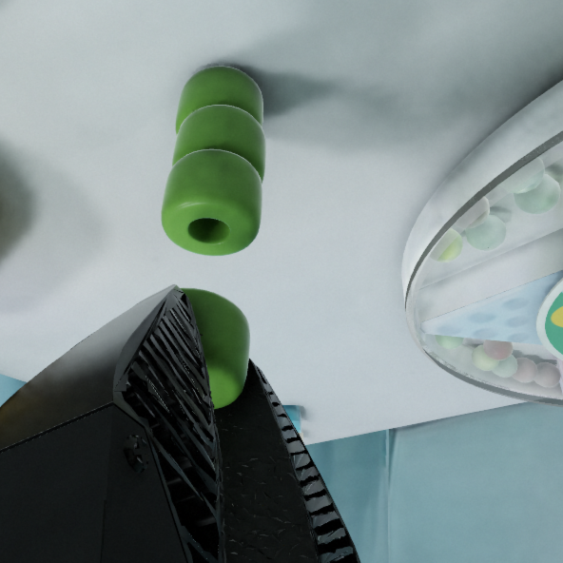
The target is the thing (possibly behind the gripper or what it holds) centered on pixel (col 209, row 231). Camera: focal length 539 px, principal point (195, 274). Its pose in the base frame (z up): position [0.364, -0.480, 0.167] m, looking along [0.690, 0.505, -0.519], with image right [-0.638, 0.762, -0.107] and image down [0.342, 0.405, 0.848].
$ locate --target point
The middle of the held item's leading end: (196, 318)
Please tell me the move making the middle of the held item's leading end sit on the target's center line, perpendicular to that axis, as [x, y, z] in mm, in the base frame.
[-0.7, 0.4, 0.0]
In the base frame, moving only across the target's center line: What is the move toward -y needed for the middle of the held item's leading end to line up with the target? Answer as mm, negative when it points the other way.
0
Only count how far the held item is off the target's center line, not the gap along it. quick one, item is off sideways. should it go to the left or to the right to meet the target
to the right
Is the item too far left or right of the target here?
left
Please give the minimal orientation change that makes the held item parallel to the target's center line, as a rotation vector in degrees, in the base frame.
[-7, 4, 0]
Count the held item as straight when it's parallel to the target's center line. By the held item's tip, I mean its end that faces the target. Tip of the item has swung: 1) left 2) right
2
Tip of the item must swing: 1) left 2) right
1
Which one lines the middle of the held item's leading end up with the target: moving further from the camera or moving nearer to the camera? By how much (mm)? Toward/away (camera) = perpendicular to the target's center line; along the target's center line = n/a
0 mm
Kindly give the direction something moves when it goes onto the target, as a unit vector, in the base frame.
[0.00, 0.00, -1.00]
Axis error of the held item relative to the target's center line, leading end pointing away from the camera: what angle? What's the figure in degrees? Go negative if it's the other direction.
+8
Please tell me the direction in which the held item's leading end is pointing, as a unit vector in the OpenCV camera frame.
[0.15, -0.76, 0.63]
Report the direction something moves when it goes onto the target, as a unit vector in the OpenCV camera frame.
[0.11, -0.85, 0.52]
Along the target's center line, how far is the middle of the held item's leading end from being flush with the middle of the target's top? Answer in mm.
27 mm
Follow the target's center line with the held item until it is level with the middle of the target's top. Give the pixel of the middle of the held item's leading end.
(206, 232)
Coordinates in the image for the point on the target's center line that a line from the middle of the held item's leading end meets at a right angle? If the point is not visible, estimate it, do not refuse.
(199, 317)
